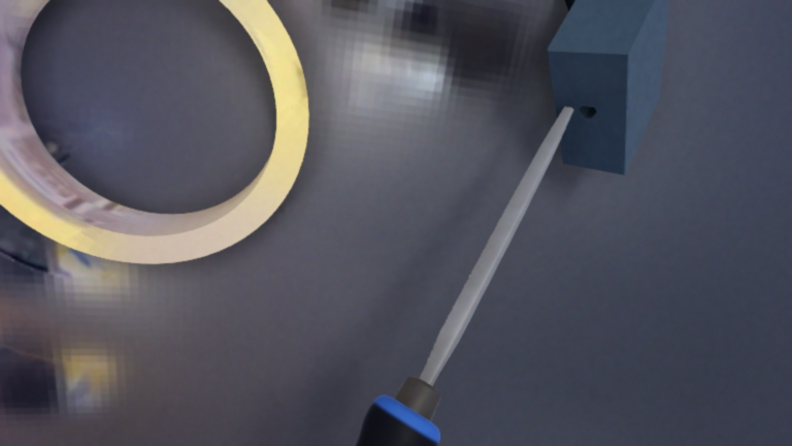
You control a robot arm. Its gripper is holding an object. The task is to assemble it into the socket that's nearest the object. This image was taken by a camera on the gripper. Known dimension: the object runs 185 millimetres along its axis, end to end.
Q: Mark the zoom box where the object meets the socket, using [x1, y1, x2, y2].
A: [510, 30, 660, 180]
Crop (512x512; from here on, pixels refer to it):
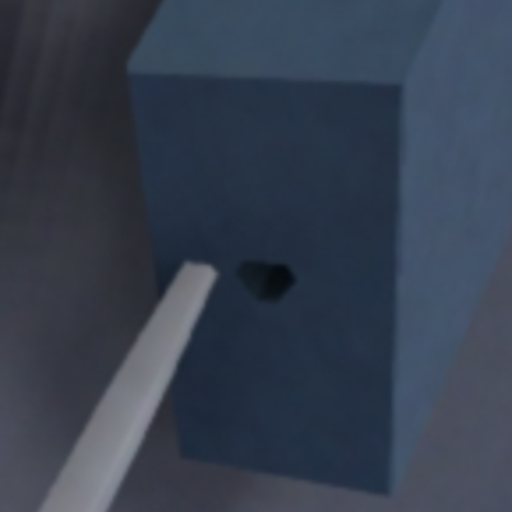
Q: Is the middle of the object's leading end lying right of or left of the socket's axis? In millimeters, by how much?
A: 5.8 mm left
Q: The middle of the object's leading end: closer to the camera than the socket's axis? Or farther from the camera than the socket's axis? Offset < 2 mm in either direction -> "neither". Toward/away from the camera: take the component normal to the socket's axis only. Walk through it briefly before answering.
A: Leading end at (197, 273), socket at (265, 282)
Gap along the axis ≈ 4.9 mm
Pushed straight in, it lands at (217, 234)
Its miss has a component of 26.7 px closer to the camera
Scale that way ≈ 7.71 px/mm
Offset = 26.7 / 7.71 = 3.5 mm
Answer: Closer
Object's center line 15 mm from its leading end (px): (133, 395)
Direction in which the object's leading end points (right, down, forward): [0.50, -0.80, 0.32]
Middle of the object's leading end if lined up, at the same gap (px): (246, 320)
